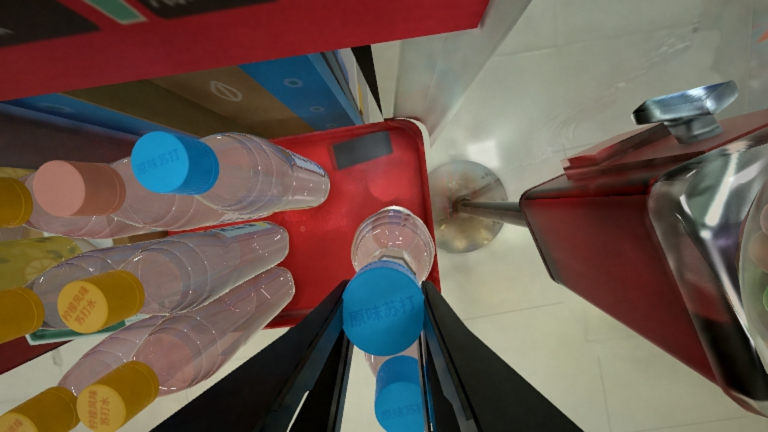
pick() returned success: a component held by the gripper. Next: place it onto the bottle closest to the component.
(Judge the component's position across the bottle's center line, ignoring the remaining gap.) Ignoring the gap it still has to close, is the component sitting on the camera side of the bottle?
No
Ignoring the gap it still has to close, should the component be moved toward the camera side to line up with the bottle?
Yes
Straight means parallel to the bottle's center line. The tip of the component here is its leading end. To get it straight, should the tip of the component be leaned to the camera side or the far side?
Lean it 10° to the camera side.
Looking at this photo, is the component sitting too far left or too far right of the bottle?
It's sitting too far left.
